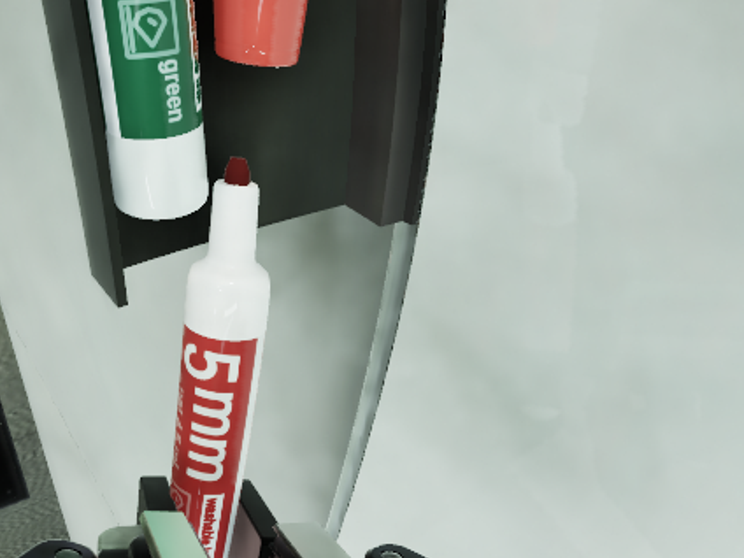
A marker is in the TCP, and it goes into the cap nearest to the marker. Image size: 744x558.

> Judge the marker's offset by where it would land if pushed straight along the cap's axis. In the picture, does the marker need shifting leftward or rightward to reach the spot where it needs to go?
It needs shifting rightward.
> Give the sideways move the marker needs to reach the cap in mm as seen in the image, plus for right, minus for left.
+2 mm
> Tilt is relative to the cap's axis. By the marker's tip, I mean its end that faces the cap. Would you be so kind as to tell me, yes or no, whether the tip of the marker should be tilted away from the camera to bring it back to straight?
No
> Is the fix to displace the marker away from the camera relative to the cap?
Yes
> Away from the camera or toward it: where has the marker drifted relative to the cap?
Toward it
